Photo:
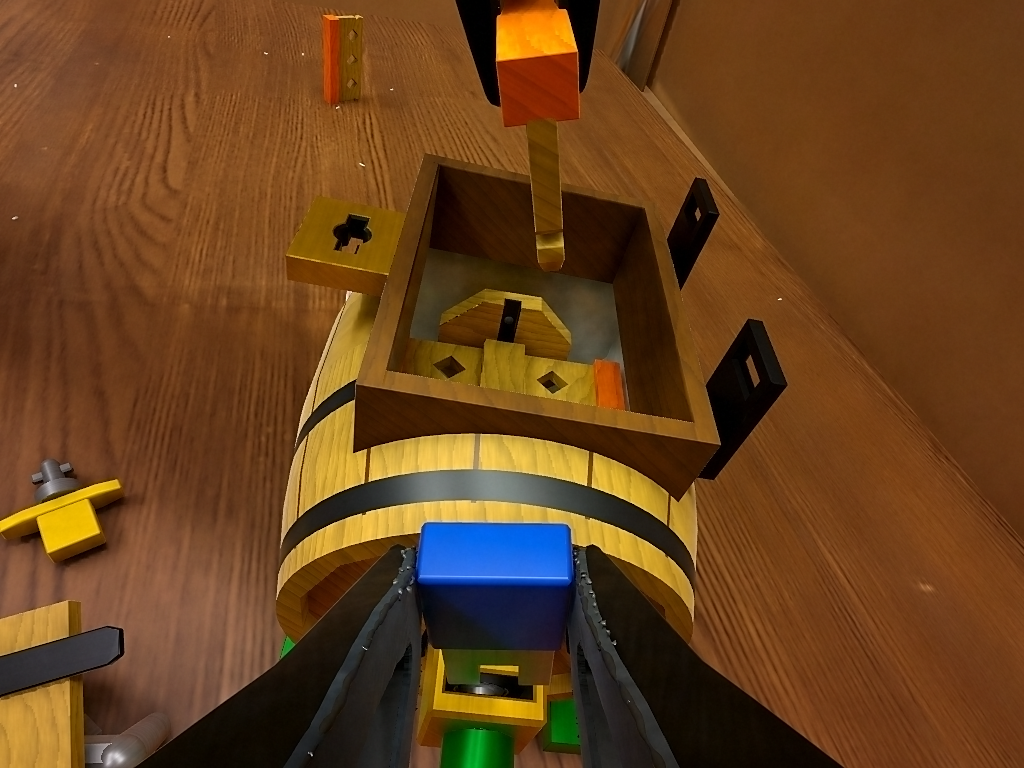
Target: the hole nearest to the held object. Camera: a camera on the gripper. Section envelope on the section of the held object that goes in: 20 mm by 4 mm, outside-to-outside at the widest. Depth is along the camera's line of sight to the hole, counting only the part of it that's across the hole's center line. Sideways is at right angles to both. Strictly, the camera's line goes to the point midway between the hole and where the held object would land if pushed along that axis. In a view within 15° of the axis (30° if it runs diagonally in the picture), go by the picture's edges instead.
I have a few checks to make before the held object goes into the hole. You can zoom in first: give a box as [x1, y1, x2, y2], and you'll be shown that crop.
[340, 438, 670, 768]
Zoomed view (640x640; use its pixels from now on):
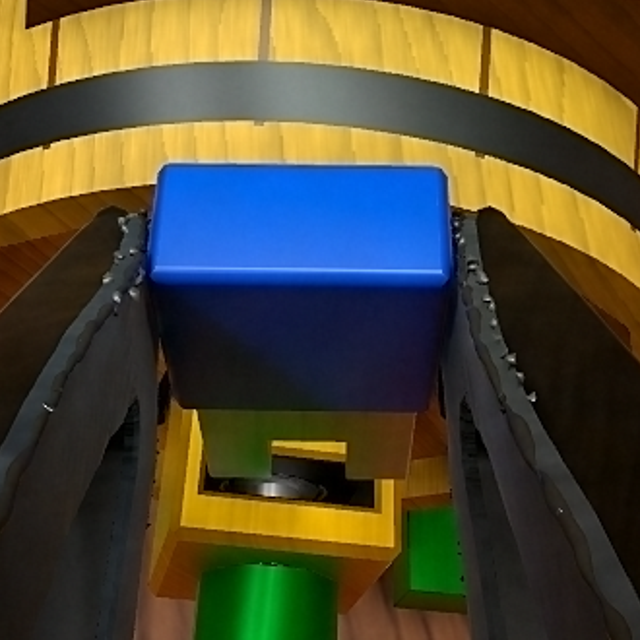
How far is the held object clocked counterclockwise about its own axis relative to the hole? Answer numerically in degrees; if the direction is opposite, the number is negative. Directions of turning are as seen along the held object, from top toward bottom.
1
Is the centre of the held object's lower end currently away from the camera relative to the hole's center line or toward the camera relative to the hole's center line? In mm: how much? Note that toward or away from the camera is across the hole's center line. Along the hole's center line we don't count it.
toward, 7 mm
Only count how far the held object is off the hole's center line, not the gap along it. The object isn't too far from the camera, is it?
No, it isn't.
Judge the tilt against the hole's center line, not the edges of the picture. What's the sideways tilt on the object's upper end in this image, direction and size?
Left, 11°
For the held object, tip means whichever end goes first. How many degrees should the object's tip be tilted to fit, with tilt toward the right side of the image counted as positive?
-11°
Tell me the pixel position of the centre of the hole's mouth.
(291, 475)
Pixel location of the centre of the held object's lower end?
(309, 468)
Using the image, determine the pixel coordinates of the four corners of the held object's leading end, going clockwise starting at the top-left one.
(218, 452), (400, 454), (401, 485), (216, 482)
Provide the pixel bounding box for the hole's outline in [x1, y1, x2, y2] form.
[202, 442, 377, 508]
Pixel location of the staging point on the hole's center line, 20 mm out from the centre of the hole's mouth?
(324, 415)
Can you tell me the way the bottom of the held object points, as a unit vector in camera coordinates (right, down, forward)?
[0.00, 0.71, 0.71]
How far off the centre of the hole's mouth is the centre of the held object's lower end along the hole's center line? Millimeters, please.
23 mm
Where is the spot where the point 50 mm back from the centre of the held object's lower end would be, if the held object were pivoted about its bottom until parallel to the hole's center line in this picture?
(440, 240)
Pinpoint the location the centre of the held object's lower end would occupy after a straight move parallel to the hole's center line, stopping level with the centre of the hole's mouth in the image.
(270, 535)
